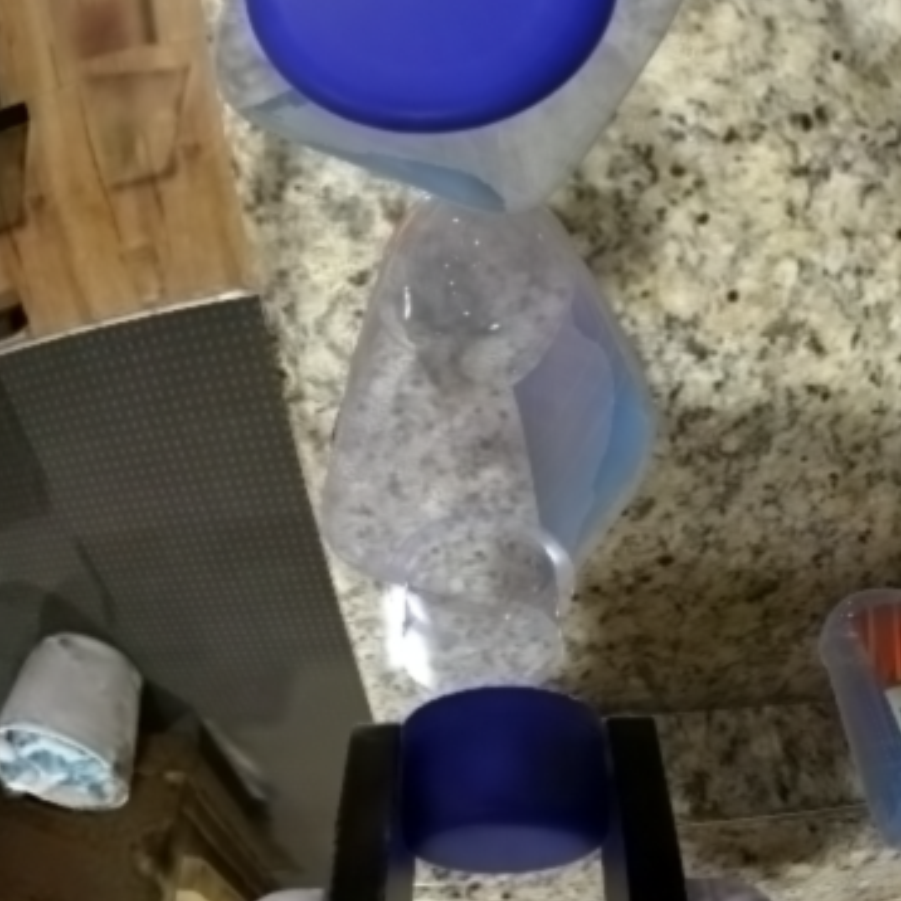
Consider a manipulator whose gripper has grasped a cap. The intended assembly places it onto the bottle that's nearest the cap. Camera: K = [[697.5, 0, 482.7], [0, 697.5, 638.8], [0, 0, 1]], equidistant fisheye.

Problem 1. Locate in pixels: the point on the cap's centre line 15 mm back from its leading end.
[504, 829]
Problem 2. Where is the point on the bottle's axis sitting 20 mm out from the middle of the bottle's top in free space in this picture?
[484, 763]
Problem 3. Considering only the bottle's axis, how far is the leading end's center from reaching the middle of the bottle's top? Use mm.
13 mm
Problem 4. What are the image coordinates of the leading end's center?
[502, 735]
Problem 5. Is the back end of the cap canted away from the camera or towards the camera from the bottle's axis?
away
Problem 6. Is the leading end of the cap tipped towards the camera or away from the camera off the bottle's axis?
towards
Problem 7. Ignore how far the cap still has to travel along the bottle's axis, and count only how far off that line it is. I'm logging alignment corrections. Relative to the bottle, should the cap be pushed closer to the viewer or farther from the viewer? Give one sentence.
It should be pushed closer to the viewer.
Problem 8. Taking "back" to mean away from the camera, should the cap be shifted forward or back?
forward
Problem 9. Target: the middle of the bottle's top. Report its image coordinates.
[482, 652]
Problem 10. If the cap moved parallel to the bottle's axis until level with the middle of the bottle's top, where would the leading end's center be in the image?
[499, 669]
